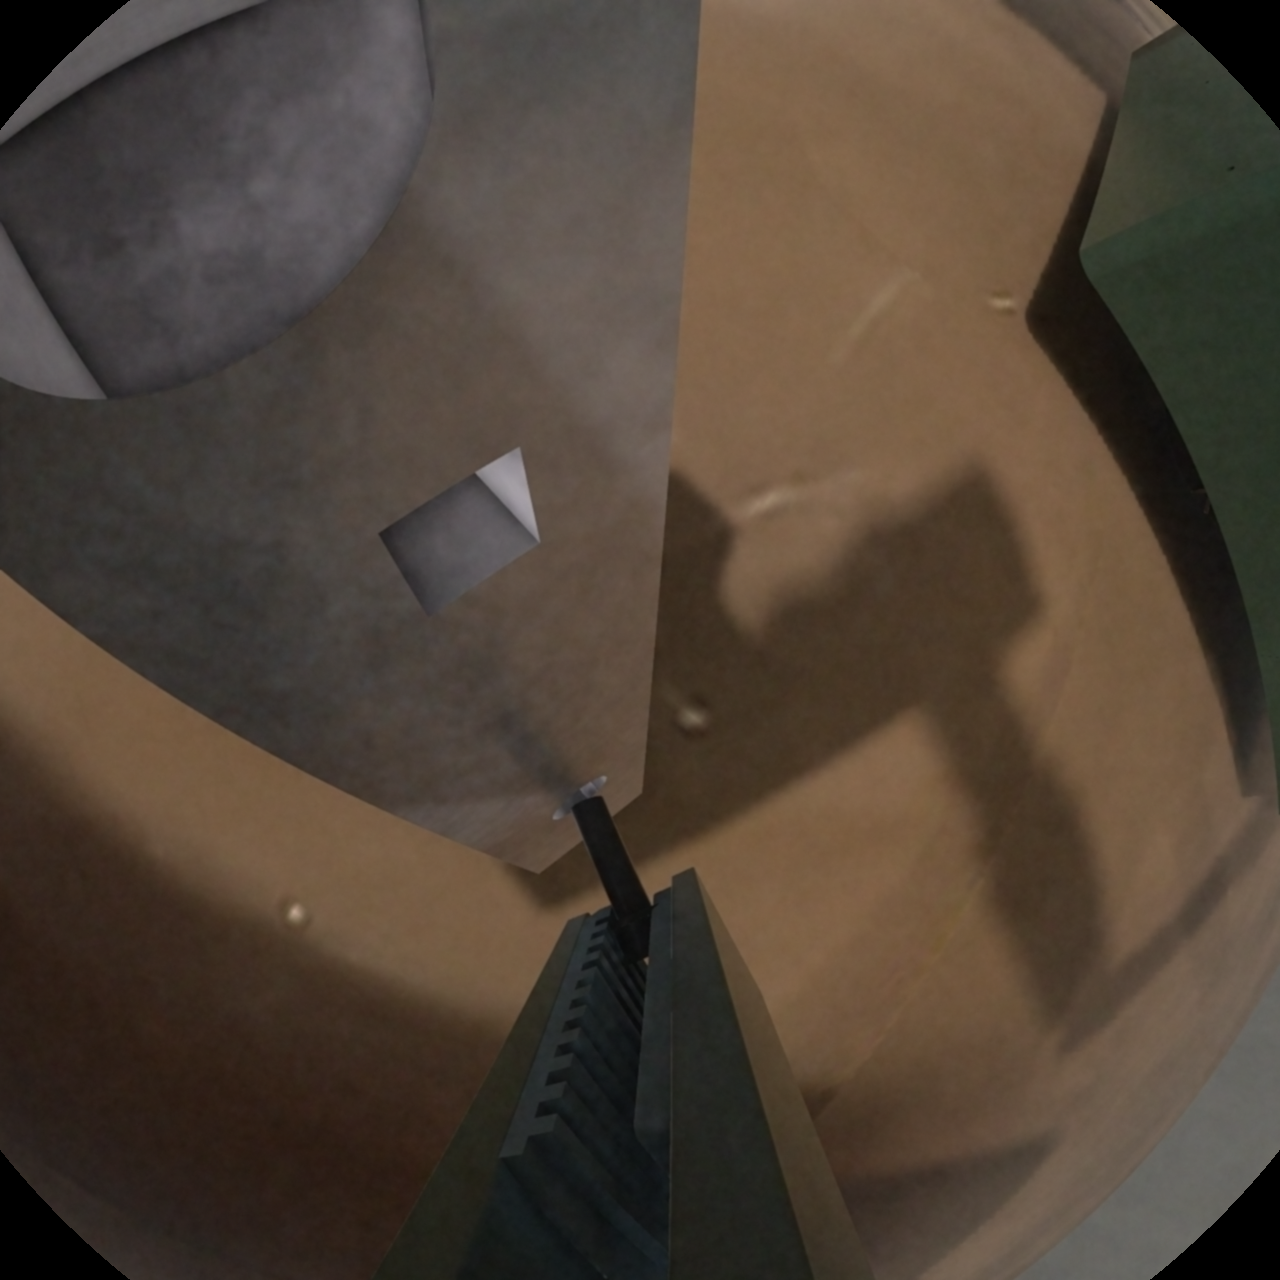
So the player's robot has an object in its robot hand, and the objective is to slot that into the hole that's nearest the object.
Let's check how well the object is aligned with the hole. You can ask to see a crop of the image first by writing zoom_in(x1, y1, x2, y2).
zoom_in(460, 740, 710, 990)
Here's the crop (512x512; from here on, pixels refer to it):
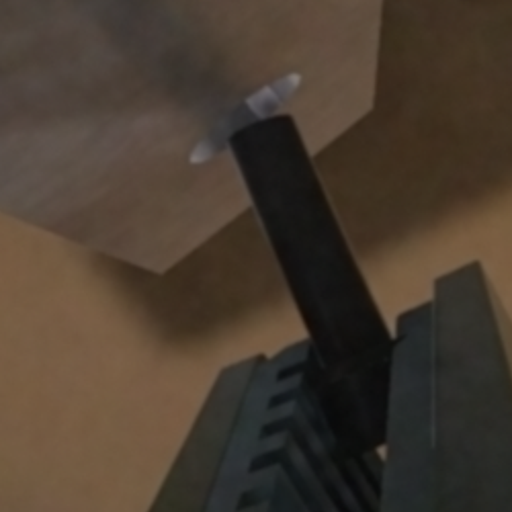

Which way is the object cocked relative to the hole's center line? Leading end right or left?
right

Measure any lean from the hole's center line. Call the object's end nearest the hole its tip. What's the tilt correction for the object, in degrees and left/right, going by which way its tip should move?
16° left

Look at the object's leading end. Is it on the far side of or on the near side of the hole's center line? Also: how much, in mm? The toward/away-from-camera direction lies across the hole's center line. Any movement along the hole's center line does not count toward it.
2.0 mm to the near side

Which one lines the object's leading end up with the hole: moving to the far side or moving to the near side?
far side

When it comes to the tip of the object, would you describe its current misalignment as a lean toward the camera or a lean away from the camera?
Away

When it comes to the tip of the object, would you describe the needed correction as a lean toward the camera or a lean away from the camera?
Toward

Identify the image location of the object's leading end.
(259, 129)

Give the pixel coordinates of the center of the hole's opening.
(245, 119)

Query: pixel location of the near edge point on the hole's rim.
(236, 107)

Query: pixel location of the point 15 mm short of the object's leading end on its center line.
(347, 329)

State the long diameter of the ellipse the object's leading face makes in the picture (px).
72

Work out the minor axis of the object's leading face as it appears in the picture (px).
18

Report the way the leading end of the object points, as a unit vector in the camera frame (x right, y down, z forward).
[-0.40, -0.79, 0.46]

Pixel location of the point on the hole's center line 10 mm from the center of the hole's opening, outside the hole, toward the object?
(336, 227)

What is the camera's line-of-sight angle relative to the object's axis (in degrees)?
76

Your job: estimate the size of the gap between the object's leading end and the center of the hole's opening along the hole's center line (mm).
1.6

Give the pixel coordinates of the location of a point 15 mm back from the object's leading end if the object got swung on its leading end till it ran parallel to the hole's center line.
(401, 296)

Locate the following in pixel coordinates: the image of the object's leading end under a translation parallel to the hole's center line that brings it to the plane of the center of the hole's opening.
(245, 112)

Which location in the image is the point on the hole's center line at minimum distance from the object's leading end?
(259, 136)

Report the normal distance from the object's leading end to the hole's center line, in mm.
2.0
